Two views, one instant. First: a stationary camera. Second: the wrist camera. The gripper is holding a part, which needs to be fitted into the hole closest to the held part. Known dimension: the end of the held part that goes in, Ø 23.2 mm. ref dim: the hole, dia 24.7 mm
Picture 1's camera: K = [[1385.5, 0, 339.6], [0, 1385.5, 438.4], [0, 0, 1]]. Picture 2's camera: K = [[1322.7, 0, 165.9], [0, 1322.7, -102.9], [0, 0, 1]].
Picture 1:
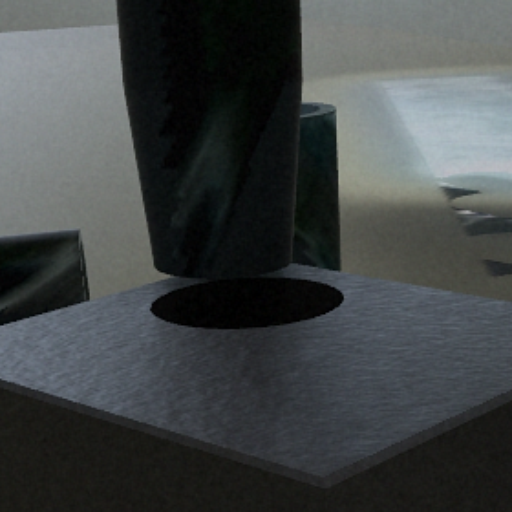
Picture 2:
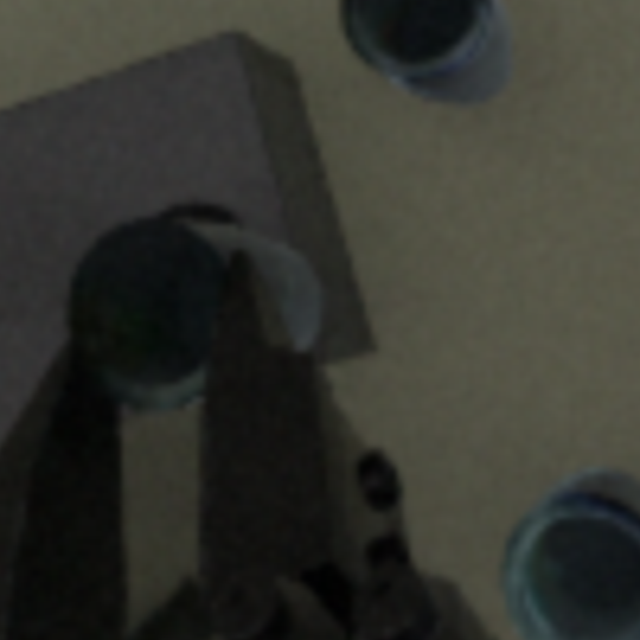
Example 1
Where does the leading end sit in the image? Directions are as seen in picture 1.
[223, 262]

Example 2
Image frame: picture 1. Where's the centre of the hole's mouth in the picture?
[247, 301]

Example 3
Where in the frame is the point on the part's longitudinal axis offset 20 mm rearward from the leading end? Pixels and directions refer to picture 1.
[215, 113]

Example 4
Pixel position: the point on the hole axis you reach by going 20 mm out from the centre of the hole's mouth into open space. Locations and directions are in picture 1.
[237, 143]

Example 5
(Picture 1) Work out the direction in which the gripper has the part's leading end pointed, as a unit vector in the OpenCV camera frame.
[0.02, 0.94, 0.35]

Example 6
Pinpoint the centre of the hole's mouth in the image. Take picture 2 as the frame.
[194, 277]

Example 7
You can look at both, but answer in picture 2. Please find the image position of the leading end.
[267, 302]

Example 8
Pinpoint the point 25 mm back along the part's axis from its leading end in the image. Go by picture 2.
[218, 306]

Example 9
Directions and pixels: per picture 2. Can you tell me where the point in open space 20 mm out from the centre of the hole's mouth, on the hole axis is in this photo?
[151, 276]

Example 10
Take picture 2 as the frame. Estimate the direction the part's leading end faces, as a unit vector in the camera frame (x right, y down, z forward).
[0.35, 0.25, 0.90]

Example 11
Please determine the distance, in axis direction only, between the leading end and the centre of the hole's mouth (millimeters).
2.0

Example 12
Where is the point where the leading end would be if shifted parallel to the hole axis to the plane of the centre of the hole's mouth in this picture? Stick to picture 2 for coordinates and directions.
[270, 302]

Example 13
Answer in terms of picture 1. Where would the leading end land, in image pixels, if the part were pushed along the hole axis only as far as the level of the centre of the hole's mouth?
[224, 277]

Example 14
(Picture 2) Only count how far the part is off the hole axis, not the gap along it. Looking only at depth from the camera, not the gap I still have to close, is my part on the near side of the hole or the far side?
It's on the near side.

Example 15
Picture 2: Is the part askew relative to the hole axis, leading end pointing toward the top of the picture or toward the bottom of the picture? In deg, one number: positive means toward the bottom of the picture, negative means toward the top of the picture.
-1.0

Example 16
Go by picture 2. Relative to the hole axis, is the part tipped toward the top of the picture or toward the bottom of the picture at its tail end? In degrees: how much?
1.0 degrees down

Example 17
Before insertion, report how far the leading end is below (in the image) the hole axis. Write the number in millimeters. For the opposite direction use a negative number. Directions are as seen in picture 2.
+3.9
